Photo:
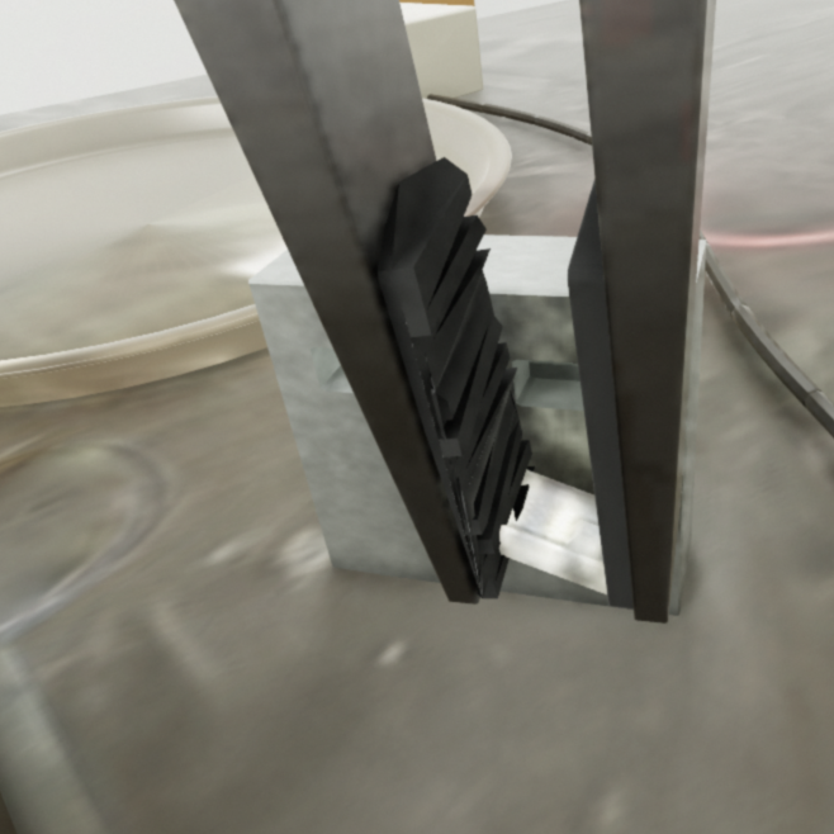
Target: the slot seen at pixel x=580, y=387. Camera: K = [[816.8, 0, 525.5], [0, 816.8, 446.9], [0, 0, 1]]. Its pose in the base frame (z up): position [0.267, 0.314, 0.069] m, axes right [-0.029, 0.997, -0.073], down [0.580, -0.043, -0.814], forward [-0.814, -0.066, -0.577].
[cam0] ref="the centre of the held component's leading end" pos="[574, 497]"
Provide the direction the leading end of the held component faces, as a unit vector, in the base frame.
[-0.98, 0.20, 0.01]
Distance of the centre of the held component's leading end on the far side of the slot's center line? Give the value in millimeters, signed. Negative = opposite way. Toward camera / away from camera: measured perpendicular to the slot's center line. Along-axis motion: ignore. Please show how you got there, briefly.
Leading end at [574, 497], slot at [580, 387]
Gap along the axis ≈ 9.2 mm
Pushed straight in, it lands at [588, 457]
Its miss has a component of 62.8 px to the far side
Scale that way ≈ 5.84 px/mm
Offset = 62.8 / 5.84 = 10.8 mm
So: 10.8
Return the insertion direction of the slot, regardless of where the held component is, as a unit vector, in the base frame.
[-0.97, 0.23, 0.00]
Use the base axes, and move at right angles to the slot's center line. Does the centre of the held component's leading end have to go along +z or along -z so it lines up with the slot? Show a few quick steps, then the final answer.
Move right ≈ -4.4 mm, along [0.22, 0.92, -0.32]
Move to the far side ≈ -10.8 mm, along [-0.07, -0.31, -0.95]
z: -4.4 × -0.32 + -10.8 × -0.95 = 11.7 mm
So: +z
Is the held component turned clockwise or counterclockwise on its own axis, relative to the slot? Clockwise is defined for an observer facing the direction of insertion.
Clockwise
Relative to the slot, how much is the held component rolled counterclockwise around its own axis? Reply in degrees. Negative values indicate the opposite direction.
-21
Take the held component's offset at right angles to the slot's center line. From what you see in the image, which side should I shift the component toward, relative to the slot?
The left
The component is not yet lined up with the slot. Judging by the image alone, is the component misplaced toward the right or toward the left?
Toward the right
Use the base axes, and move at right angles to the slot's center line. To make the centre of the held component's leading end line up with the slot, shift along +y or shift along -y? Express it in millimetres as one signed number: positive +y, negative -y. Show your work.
Move right ≈ -4.4 mm, along [0.22, 0.92, -0.32]
Move to the far side ≈ -10.8 mm, along [-0.07, -0.31, -0.95]
y: -4.4 × 0.92 + -10.8 × -0.31 = -0.7 mm
So: -0.7
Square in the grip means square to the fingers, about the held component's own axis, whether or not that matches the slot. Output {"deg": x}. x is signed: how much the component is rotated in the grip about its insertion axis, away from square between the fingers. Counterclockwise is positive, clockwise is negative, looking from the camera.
{"deg": -22}
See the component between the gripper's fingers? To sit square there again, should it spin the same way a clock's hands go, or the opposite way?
It should spin the opposite way to a clock's hands, by 22°.
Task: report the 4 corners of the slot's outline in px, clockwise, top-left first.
[511, 359], [649, 367], [648, 415], [516, 405]
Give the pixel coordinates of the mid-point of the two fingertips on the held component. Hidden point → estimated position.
[567, 542]
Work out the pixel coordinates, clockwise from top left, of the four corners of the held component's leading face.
[523, 464], [635, 506], [623, 529], [514, 488]
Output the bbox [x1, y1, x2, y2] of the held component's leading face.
[514, 464, 635, 529]
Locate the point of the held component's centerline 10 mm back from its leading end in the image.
[559, 548]
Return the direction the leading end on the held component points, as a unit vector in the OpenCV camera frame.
[0.23, -0.58, 0.78]
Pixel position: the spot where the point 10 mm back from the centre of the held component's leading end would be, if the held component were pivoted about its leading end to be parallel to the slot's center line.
[557, 547]
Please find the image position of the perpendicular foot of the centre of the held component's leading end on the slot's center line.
[564, 425]
